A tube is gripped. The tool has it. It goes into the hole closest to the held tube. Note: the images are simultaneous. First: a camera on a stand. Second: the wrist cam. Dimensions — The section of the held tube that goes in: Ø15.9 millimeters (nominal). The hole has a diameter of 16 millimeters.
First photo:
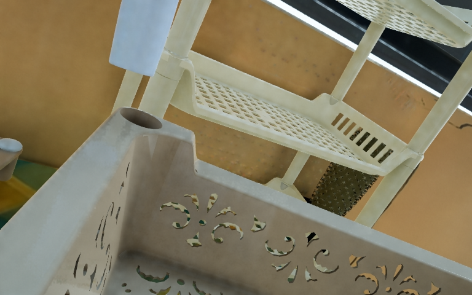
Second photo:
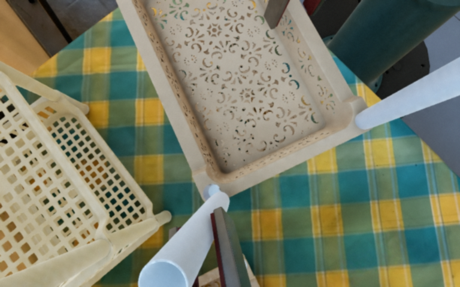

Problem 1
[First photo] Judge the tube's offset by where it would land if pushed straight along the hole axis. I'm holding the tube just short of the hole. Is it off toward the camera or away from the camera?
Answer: It's off toward the camera.
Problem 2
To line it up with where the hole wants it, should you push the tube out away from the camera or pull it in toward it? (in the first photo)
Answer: Push out
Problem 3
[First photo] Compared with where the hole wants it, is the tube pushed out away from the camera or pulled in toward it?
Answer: Pulled in
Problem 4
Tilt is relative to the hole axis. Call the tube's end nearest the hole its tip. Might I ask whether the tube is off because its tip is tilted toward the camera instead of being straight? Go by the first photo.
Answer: Yes
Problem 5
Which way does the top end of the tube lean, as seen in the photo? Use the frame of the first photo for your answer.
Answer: Left
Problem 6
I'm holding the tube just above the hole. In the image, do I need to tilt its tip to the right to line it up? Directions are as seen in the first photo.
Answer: No
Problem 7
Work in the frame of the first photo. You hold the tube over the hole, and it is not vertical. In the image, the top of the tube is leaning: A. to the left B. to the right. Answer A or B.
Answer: A
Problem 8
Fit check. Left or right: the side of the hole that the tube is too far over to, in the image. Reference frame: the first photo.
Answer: Left
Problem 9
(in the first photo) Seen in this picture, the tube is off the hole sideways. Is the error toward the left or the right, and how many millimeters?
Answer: Toward the left, 9.1 mm
